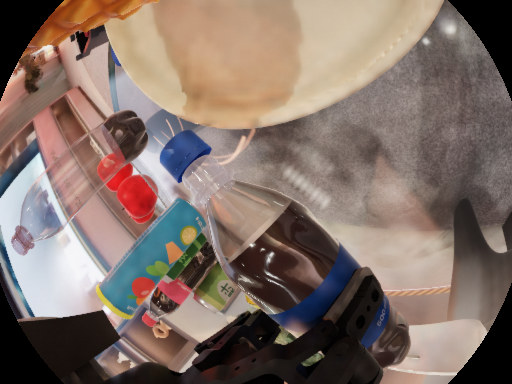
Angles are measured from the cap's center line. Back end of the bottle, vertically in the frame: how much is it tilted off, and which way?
3°, down
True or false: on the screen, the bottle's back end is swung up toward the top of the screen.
False
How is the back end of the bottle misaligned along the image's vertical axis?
Tilted down
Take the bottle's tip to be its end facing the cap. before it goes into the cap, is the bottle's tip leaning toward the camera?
no
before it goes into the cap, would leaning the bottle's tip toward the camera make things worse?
no
